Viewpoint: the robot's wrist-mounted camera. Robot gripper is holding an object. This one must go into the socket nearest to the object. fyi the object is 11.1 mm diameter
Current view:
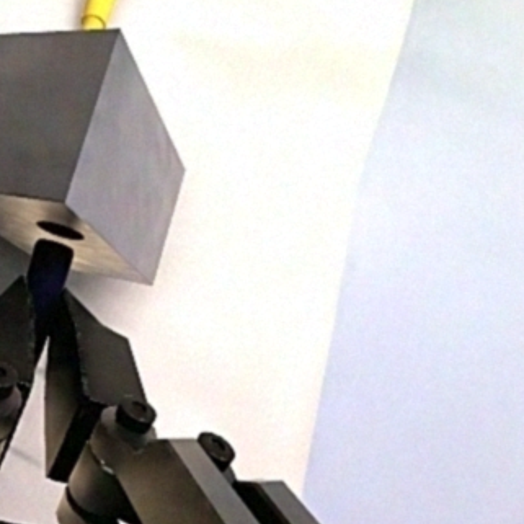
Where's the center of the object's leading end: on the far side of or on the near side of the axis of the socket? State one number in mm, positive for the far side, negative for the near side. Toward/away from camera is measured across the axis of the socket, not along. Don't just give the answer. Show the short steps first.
Leading end at (55, 245), socket at (60, 230)
Gap along the axis ≈ 2.4 mm
Pushed straight in, it lands at (58, 237)
Its miss has a component of 6.7 px to the far side
Scale that way ≈ 0.87 px/mm
Offset = 6.7 / 0.87 = 7.7 mm
So: 7.7
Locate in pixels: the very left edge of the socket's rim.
(36, 223)
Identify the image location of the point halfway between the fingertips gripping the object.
(39, 286)
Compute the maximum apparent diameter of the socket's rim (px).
50
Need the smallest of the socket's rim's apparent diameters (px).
12
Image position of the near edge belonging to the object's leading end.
(57, 241)
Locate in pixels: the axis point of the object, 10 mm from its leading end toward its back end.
(45, 280)
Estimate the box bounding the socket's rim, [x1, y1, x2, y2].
[36, 221, 84, 240]
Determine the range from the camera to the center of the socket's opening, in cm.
13.1 cm
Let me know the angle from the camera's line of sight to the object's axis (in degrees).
78
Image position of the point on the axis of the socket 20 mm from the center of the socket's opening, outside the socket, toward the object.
(37, 304)
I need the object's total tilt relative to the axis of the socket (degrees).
1
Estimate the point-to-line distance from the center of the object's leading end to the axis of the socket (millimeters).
7.6
